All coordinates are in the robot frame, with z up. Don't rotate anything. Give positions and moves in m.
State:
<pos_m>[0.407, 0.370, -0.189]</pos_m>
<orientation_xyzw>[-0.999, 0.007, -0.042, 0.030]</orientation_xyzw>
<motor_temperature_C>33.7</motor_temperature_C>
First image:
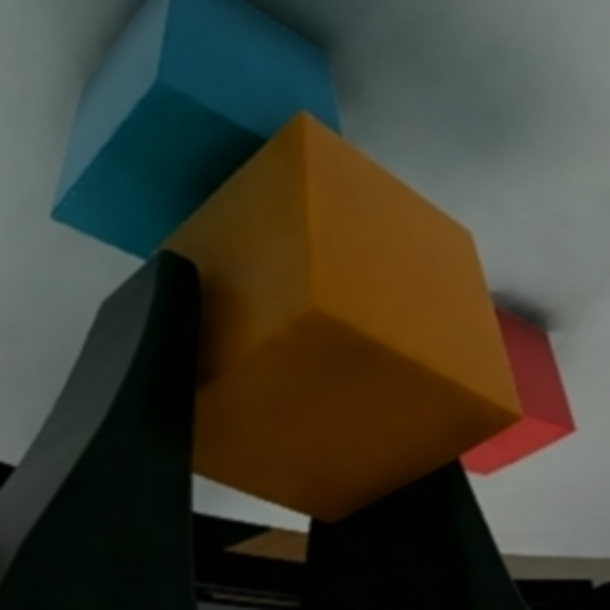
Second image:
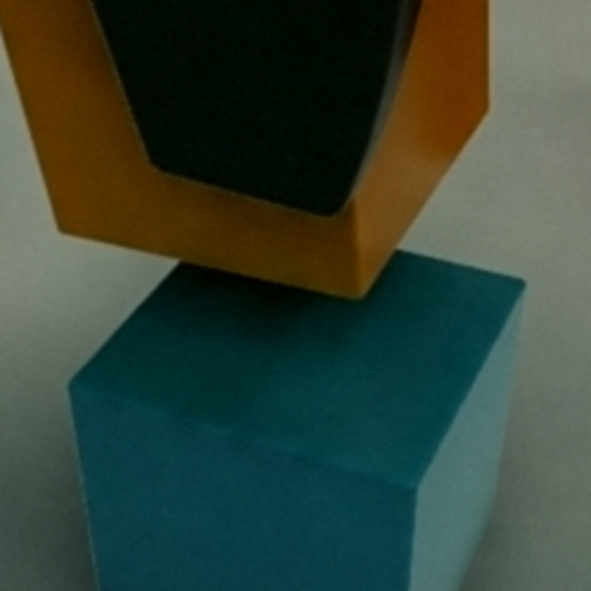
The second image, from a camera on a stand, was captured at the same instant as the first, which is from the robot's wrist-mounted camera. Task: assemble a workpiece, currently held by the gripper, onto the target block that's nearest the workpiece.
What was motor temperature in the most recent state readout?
33.7 C
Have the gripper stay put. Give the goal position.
[0.407, 0.370, -0.189]
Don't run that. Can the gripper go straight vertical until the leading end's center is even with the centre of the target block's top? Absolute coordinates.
[0.407, 0.370, -0.197]
